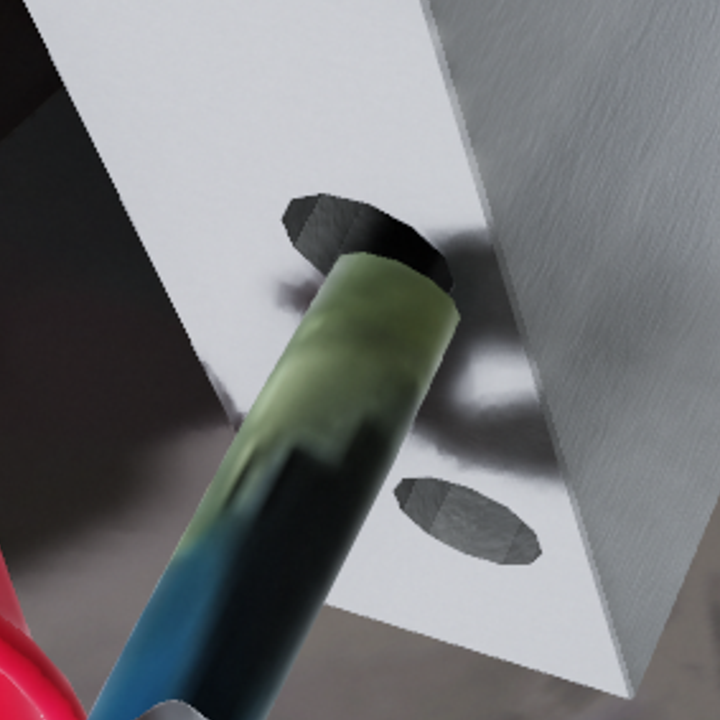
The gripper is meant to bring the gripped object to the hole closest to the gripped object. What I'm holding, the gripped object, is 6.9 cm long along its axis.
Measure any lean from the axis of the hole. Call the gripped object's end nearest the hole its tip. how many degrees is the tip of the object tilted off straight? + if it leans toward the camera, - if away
+3°

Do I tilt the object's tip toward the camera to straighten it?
No.

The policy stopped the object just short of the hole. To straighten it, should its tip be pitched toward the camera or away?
Its tip should be pitched away from the camera.

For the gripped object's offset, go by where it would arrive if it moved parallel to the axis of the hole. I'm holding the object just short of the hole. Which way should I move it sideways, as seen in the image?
Left.

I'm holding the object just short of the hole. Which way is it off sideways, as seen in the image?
Right.

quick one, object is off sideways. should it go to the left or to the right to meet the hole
to the left
